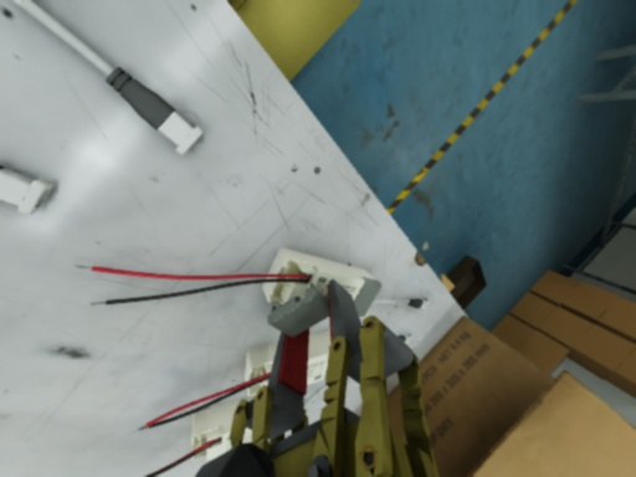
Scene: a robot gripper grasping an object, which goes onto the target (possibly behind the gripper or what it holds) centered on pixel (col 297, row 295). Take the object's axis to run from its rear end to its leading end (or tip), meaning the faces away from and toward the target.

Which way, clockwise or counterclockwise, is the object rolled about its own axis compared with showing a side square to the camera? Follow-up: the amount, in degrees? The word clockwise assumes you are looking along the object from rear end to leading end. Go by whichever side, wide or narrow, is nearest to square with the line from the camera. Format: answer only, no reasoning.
counterclockwise, 31°
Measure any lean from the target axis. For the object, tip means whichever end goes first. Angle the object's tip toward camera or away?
away
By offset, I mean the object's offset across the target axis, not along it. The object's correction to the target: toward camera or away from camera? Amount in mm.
Away from camera, 3 mm.
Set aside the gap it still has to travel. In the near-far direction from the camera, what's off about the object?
It's too near the camera.
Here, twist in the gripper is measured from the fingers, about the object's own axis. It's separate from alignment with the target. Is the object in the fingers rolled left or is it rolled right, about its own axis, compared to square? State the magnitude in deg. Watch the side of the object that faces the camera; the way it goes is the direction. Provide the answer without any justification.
right, 8°
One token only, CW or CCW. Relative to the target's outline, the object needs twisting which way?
CCW
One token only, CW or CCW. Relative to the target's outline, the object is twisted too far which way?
CW
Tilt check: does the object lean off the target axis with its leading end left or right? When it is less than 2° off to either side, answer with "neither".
right
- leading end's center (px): (300, 300)
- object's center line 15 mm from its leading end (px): (302, 317)
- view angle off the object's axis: 51°
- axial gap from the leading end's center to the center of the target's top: 8 mm
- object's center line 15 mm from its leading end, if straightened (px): (308, 313)
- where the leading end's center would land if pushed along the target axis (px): (296, 293)
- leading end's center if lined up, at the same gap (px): (300, 302)
